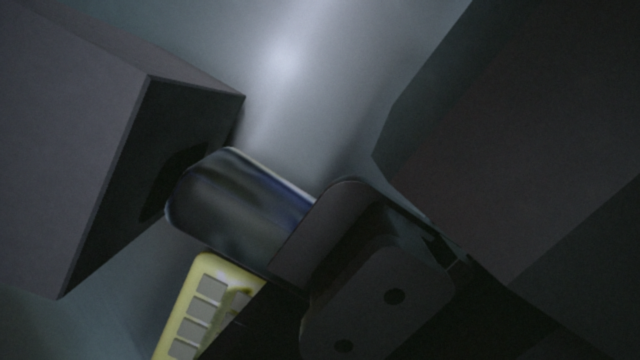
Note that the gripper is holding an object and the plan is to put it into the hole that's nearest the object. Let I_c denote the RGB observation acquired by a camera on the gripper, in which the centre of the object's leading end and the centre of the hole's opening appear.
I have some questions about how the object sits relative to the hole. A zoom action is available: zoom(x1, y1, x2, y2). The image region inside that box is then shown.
zoom(70, 40, 340, 310)
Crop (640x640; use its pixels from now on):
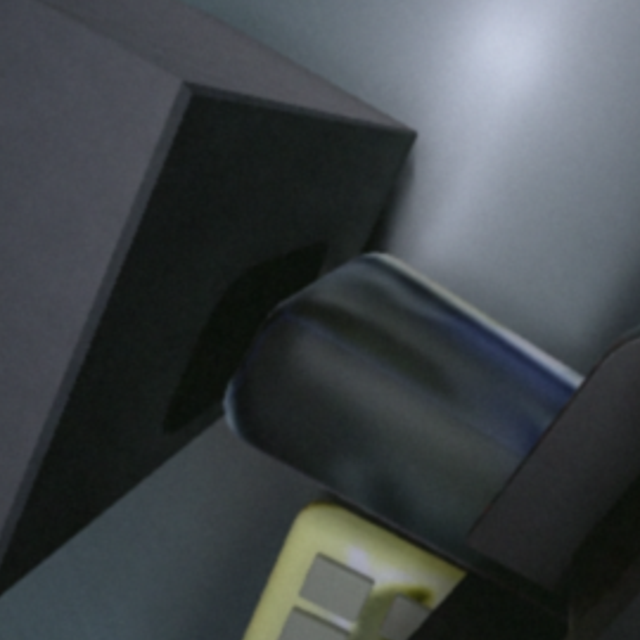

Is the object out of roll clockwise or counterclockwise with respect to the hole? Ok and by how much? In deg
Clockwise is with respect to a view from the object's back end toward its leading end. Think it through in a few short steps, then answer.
Across its leading end, its midline runs from (269, 361) to (319, 271)
Matched to the hole, that would run from (266, 364) to (322, 269)
So it's rolled about 7° counterclockwise
Final answer: 7° counterclockwise

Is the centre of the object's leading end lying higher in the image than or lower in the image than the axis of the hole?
higher

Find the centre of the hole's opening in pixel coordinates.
(259, 324)

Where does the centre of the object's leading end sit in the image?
(293, 317)

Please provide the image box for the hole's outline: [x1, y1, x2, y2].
[164, 239, 327, 433]

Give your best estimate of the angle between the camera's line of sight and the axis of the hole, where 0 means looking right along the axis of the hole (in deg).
76

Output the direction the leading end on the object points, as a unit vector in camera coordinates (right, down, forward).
[-0.82, -0.54, -0.18]

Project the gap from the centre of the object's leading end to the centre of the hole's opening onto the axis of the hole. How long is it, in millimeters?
3.7 mm

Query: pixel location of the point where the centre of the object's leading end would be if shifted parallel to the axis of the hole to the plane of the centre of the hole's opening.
(274, 307)
